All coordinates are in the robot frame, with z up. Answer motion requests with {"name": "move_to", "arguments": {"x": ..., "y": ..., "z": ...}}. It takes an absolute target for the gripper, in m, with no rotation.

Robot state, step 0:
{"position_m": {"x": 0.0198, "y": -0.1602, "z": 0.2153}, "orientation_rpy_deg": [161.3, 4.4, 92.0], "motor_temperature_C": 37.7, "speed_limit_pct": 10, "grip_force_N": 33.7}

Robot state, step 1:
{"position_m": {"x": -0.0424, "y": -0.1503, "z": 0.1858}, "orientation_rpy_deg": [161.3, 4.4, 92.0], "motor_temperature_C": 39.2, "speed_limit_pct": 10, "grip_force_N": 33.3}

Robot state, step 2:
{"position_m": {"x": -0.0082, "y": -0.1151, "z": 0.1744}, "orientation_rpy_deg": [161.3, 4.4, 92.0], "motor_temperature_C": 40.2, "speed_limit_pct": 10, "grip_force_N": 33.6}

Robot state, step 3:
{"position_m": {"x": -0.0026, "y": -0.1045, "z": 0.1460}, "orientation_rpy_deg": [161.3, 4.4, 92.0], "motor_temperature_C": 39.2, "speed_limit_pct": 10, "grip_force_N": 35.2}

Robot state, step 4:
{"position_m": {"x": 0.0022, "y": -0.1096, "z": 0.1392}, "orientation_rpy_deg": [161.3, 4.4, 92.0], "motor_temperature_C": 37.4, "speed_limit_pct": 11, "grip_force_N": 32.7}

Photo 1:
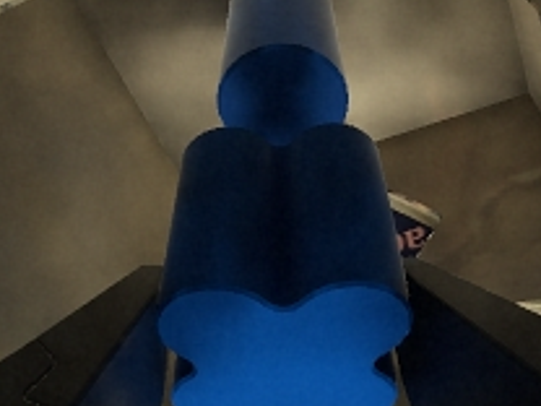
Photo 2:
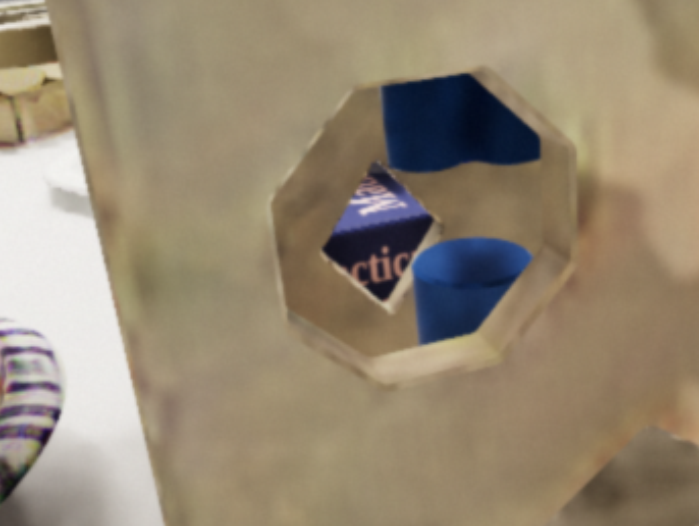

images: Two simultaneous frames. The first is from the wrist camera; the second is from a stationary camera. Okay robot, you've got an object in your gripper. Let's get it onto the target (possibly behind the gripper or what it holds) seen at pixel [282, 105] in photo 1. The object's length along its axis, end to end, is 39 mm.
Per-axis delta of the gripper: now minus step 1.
{"x": 0.0446, "y": 0.0407, "z": -0.0466}

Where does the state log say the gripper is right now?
{"x": 0.0022, "y": -0.1096, "z": 0.1392}

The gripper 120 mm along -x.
{"name": "move_to", "arguments": {"x": -0.1178, "y": -0.1096, "z": 0.1392}}
